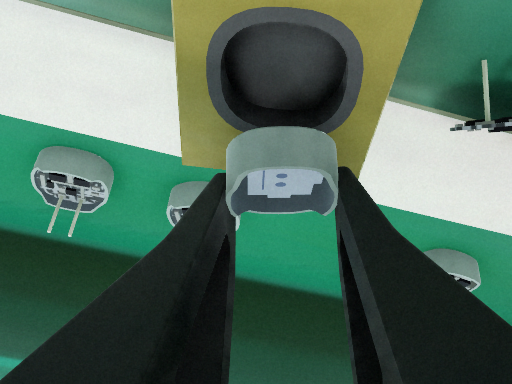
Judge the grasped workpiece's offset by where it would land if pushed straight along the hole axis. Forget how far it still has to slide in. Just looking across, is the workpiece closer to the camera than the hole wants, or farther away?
farther away
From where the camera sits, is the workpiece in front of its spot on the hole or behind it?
behind
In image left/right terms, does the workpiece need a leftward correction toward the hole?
Yes
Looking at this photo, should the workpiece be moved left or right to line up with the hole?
It should be moved left.
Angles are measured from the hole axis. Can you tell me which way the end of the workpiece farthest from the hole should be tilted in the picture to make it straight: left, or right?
Left
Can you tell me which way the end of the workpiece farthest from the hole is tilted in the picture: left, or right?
Right
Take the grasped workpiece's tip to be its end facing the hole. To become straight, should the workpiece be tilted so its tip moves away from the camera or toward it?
It should be tilted so its tip moves away from the camera.
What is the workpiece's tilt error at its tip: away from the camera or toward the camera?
The tip is off by 14° toward the camera.
